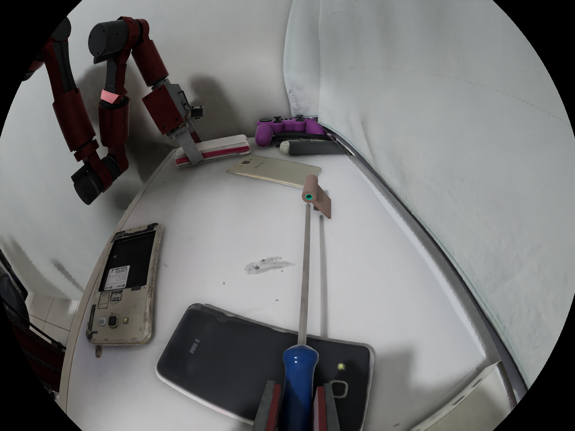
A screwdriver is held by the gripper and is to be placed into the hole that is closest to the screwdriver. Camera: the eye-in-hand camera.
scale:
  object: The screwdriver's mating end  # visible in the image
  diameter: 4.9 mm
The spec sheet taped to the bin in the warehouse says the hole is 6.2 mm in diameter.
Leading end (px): (308, 203)
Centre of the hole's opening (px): (309, 197)
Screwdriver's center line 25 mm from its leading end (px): (307, 218)
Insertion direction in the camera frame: [0.17, -0.62, 0.77]
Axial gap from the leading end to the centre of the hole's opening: 12.3 mm
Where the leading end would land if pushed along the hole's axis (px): (309, 196)
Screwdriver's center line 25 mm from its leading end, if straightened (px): (305, 218)
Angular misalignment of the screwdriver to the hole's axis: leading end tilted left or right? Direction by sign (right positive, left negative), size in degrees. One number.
-5
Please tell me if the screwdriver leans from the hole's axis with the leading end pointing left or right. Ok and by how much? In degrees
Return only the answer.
5° left
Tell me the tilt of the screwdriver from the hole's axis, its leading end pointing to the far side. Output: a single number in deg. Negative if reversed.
1
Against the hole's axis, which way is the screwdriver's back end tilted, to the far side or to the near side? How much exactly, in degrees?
1° to the near side
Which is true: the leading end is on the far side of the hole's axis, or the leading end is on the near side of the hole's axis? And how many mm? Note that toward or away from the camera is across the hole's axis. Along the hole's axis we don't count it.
0.7 mm to the near side
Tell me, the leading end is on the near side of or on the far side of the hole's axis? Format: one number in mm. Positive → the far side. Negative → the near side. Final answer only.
-0.7
